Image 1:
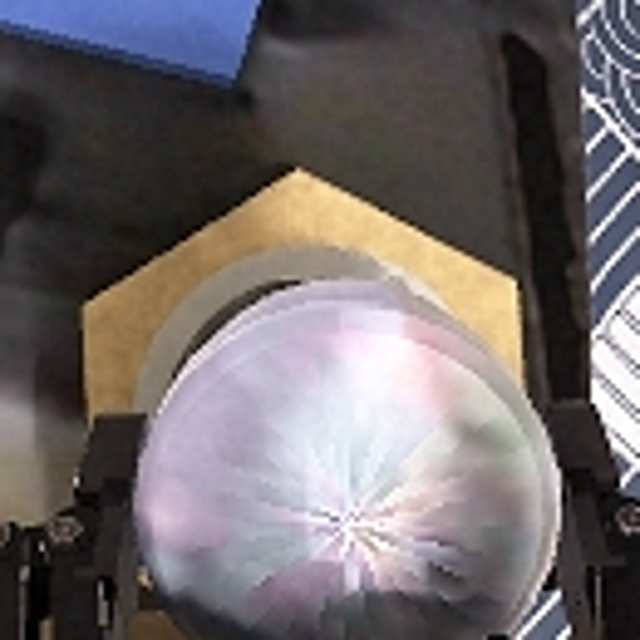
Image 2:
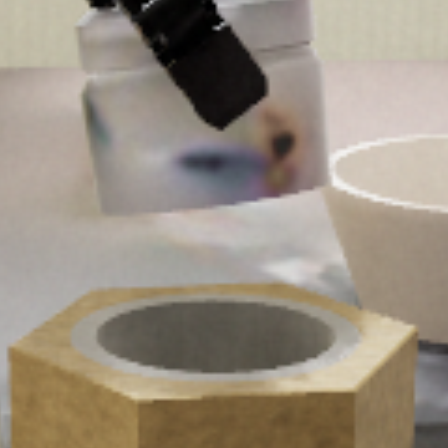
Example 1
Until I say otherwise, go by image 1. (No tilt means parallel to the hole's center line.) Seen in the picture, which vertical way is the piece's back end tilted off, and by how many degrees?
Down, 6.6°
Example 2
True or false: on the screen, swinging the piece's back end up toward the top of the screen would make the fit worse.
False
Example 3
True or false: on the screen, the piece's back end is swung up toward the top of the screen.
False
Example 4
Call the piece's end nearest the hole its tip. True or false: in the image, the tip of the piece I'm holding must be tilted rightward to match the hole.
False
